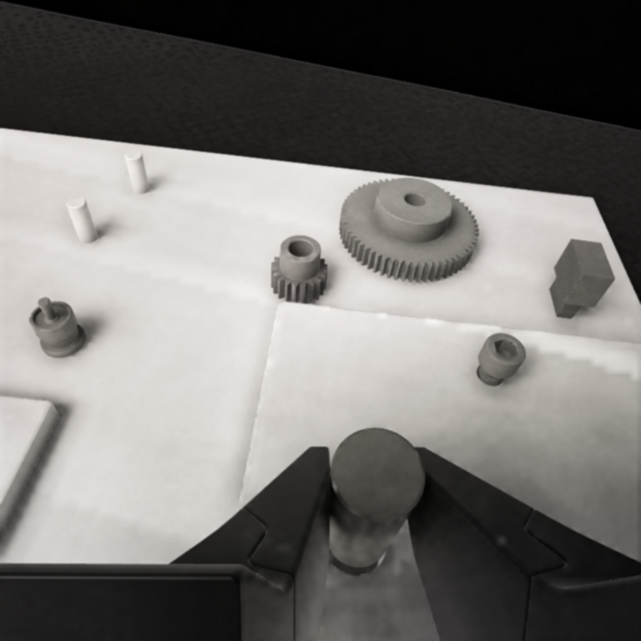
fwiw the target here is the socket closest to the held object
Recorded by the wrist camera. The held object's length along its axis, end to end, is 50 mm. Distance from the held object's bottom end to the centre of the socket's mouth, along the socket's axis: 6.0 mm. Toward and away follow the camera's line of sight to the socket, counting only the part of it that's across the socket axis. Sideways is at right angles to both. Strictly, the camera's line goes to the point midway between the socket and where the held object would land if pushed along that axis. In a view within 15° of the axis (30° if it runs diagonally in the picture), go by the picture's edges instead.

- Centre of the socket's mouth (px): [355, 539]
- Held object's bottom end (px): [357, 532]
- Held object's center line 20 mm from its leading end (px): [363, 513]
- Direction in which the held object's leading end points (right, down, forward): [-0.01, 0.56, 0.83]
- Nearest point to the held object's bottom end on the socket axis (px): [358, 532]
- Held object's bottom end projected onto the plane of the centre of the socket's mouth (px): [354, 539]

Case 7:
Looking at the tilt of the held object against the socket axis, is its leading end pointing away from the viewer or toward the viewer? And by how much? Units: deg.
Away, 7 degrees

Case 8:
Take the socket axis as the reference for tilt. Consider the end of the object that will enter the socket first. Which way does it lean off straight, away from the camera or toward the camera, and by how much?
Away from the camera, 7°

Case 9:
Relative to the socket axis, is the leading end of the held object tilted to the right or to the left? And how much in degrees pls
Right, 1 degree
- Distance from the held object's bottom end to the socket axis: 0.2 mm
